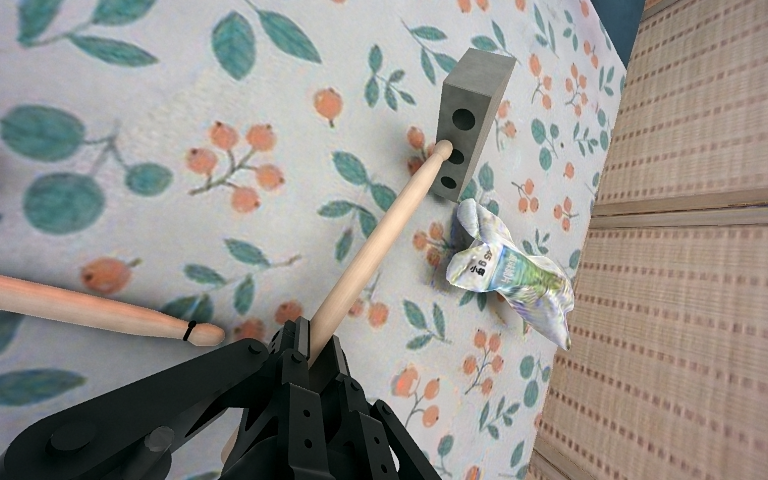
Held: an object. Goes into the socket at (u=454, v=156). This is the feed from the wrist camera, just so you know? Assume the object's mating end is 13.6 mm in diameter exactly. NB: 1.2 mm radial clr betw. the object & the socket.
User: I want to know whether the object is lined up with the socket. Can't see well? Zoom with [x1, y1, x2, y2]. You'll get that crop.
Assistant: [400, 110, 500, 210]
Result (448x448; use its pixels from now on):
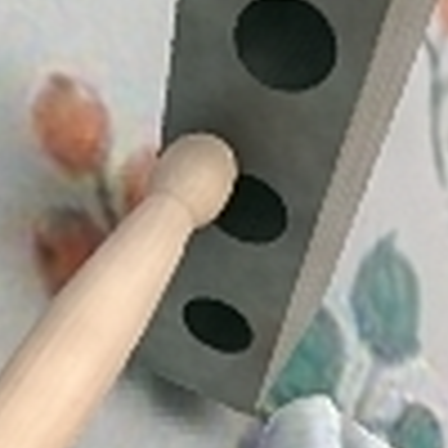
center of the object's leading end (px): (214,147)
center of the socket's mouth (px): (244,209)
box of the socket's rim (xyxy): [203, 172, 287, 244]
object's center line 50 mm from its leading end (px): (63,369)
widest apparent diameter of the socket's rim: 90 px
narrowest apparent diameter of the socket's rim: 64 px
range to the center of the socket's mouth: 20.3 cm
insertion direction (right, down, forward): [0.54, -0.80, 0.26]
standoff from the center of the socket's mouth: 0.3 mm
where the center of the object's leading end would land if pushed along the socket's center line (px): (215,145)
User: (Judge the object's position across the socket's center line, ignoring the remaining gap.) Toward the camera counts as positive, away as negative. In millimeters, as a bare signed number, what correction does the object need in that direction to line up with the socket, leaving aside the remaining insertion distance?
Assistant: -8.8
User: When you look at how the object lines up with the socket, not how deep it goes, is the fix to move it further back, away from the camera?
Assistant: Yes
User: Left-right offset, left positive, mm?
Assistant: 10.4 mm
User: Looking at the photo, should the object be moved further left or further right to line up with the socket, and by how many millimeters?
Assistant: Further right, 10.4 mm
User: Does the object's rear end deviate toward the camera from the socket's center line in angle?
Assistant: no
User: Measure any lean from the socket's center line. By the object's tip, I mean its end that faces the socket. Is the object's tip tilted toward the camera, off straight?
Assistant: Yes.
